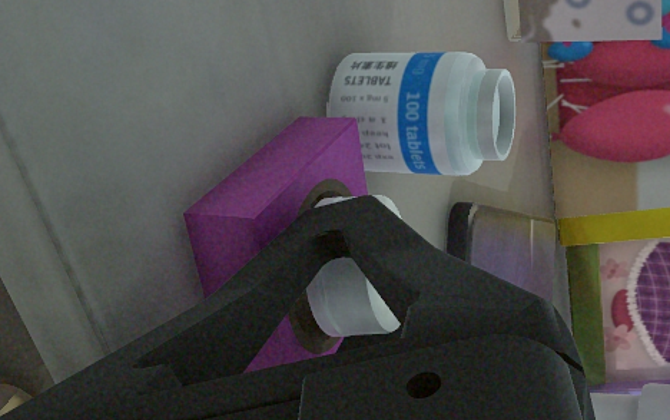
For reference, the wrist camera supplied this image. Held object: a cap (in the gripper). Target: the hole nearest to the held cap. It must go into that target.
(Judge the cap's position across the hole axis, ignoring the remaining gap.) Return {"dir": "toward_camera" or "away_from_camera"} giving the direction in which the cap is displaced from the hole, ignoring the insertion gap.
{"dir": "toward_camera"}
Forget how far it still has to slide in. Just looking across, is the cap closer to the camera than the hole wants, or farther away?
closer
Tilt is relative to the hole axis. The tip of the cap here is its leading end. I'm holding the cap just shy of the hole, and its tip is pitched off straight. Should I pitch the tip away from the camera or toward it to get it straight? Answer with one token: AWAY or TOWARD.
AWAY
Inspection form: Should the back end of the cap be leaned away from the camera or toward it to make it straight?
The back end should be leaned 2° toward the camera.
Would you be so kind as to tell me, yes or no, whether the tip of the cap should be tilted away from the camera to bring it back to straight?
Yes
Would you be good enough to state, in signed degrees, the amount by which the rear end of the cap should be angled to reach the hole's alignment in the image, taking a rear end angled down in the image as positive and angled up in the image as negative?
+8°
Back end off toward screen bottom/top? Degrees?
Toward screen top, 8°
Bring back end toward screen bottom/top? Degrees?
Toward screen bottom, 8°
